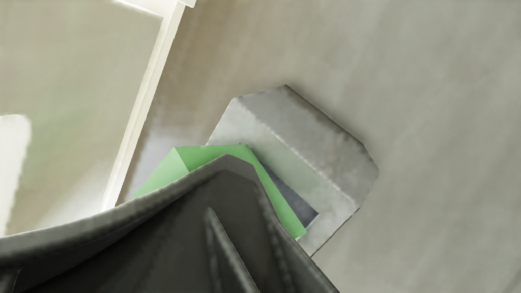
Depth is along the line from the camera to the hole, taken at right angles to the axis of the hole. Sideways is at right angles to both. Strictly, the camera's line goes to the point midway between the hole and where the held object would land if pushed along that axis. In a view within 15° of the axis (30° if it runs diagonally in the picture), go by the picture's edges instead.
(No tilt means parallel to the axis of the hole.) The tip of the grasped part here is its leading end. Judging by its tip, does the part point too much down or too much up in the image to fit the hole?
down
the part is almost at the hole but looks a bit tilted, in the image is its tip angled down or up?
its tip is angled down.
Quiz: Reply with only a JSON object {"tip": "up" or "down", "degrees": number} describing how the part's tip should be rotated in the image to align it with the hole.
{"tip": "up", "degrees": 13.2}
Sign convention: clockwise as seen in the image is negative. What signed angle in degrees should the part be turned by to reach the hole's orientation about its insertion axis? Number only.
8.3
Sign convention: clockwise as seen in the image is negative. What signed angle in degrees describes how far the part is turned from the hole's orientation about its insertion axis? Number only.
-8.3
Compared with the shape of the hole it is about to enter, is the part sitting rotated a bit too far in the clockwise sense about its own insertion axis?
Yes
